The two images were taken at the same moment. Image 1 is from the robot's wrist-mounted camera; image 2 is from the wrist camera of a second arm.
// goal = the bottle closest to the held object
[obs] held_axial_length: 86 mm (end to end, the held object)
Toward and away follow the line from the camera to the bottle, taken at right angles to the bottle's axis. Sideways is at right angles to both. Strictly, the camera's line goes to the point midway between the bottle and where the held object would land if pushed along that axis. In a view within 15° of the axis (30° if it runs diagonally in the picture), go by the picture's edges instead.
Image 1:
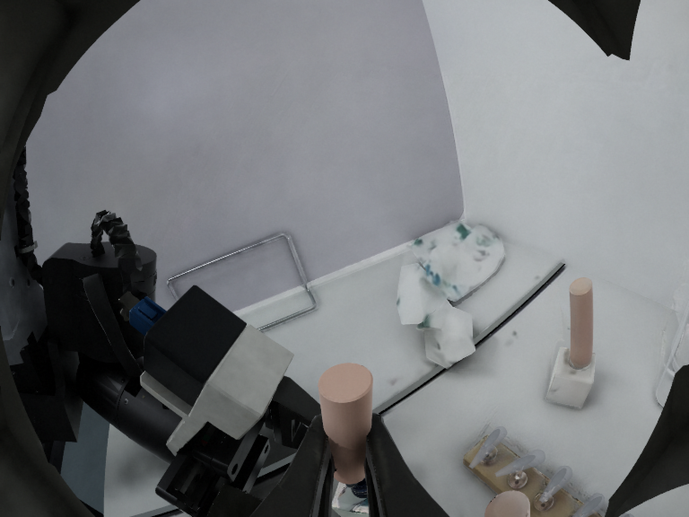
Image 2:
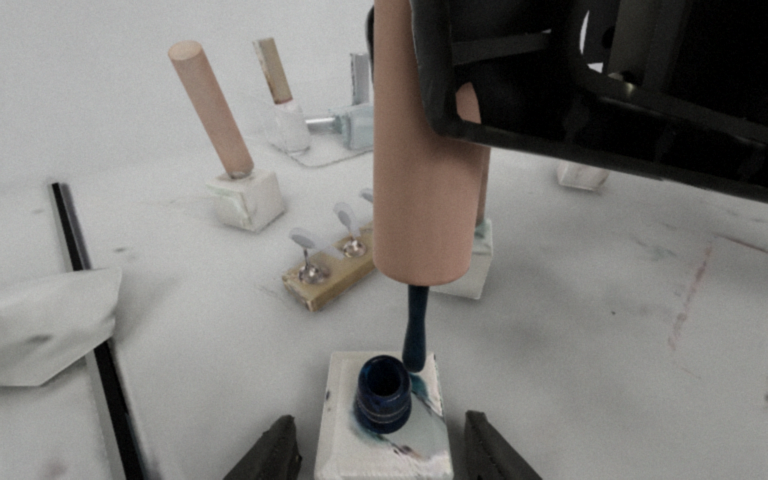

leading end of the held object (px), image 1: (350, 484)
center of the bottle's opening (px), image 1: (359, 478)
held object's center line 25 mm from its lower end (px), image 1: (349, 466)
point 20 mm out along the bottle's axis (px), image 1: (350, 463)
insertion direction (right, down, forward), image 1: [0.24, 0.86, 0.45]
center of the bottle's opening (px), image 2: (383, 377)
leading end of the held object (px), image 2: (413, 367)
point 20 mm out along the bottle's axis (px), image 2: (384, 320)
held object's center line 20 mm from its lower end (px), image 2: (418, 284)
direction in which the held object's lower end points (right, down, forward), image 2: [0.00, 0.90, 0.44]
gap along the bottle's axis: 6.5 mm
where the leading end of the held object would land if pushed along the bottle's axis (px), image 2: (411, 382)
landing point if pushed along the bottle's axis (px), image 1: (353, 488)
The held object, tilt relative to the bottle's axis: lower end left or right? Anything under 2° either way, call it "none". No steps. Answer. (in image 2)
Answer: none
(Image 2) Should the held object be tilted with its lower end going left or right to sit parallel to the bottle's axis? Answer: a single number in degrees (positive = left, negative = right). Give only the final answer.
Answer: 1
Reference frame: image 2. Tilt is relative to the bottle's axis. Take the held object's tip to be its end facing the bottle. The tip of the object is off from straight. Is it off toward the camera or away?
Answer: toward
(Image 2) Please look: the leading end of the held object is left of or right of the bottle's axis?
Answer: right
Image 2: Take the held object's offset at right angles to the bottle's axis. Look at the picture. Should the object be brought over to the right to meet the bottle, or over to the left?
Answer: left
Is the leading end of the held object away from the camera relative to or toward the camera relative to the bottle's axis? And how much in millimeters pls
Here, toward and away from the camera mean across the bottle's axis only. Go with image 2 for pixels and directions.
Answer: toward, 0.7 mm
